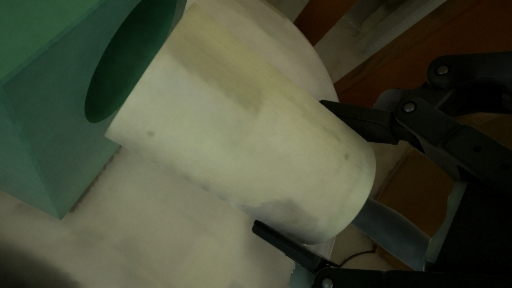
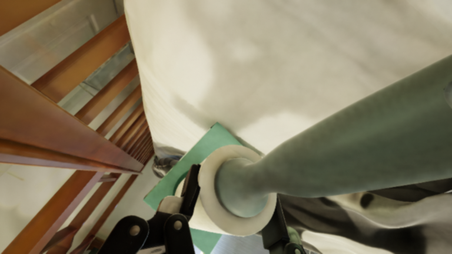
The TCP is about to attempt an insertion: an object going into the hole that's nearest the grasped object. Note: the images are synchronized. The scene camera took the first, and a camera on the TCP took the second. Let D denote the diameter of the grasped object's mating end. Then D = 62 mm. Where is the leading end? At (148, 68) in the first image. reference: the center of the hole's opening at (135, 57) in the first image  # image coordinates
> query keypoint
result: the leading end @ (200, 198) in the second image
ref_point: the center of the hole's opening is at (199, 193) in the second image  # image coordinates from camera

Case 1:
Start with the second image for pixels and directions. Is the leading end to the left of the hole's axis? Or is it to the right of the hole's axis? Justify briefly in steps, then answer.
Leading end at (200, 198), hole at (199, 193)
Gap along the axis ≈ 7.9 mm
Pushed straight in, it lands at (199, 197)
Its miss has a component of 0.6 px to the right
Scale that way ≈ 0.8 px/mm
Offset = 0.6 / 0.8 = 0.7 mm
=> Right
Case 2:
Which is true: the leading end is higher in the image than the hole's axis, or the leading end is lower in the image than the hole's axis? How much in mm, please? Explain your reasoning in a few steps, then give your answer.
Leading end at (200, 198), hole at (199, 193)
Gap along the axis ≈ 7.9 mm
Pushed straight in, it lands at (199, 197)
Its miss has a component of 4.4 px toward the bottom of the picture
Scale that way ≈ 0.87 px/mm
Offset = 4.4 / 0.87 = 5.1 mm
=> Lower, 5.1 mm
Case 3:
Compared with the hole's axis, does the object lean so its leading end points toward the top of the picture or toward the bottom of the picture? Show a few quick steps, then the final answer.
Leading end at (200, 198)
50 mm back along its center line: (216, 193)
If it were straight, that would be at (213, 205)
The difference has a component of 11.3 px toward the top of the picture
At about 1.15 px/mm, that's 11.3 / 1.15 = 9.8 mm
Its tail end leans asin(9.8 / 50) = 11° that way, so its leading end points toward the bottom of the picture
=> Down
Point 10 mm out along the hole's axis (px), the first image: (157, 71)
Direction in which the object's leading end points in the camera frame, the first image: [-0.77, -0.52, -0.37]
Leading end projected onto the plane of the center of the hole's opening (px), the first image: (130, 57)
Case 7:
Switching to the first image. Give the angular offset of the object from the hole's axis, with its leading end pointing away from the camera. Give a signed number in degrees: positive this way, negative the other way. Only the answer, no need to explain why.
-11
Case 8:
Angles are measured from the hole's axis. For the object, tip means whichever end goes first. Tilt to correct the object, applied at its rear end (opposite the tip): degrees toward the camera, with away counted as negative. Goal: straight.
11°
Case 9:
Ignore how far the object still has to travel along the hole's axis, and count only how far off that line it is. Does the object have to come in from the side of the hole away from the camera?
No
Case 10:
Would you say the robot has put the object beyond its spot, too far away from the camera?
No
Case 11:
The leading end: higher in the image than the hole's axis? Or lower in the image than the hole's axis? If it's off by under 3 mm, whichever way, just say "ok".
ok
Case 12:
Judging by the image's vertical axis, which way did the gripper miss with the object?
Down
